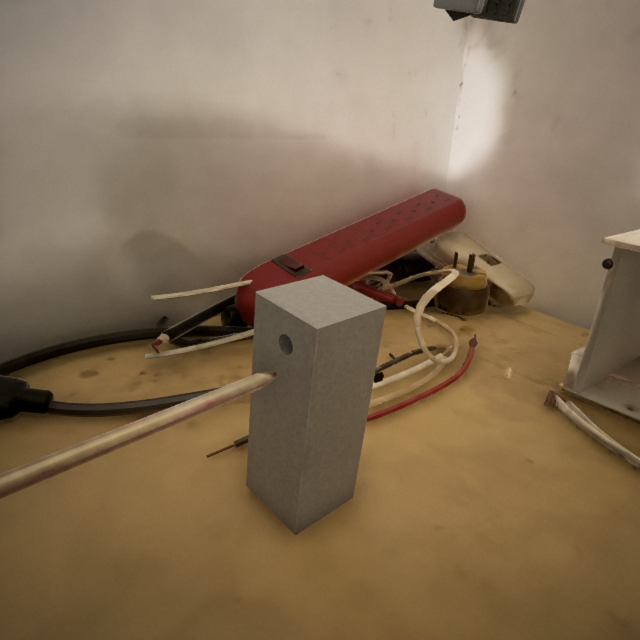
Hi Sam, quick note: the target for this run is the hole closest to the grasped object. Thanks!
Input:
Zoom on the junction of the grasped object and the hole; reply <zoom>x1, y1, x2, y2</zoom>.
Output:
<zoom>170, 300, 300, 430</zoom>
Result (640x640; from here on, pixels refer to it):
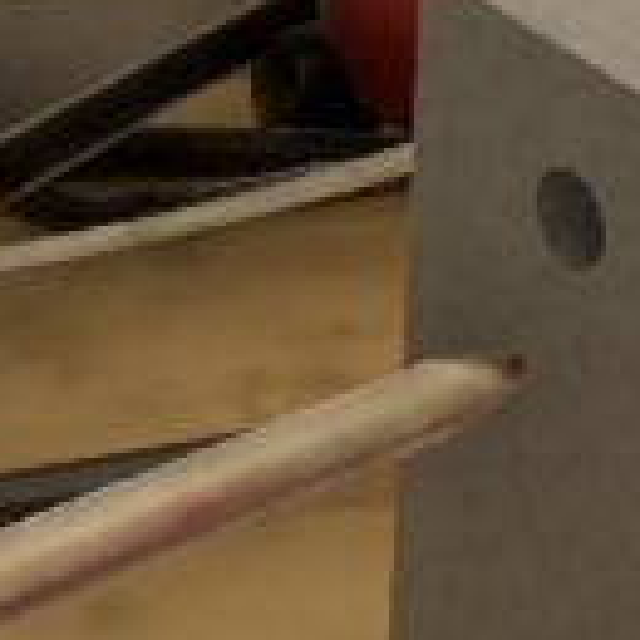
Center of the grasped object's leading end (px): (517, 366)
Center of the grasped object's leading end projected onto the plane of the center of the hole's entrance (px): (595, 336)
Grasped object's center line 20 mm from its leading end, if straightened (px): (298, 449)
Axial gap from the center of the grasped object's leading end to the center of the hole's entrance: 8 mm
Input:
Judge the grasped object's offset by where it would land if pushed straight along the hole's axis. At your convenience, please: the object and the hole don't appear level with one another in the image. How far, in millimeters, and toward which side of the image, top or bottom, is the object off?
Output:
Toward the bottom, 9 mm
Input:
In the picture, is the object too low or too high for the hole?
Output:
It's too low in the picture.
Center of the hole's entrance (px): (570, 219)
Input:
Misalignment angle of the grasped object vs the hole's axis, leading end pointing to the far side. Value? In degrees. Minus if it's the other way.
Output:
6
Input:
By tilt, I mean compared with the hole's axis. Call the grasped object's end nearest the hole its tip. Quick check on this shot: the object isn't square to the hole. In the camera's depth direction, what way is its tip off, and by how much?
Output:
Away from the camera, 6°
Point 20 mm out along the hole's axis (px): (359, 290)
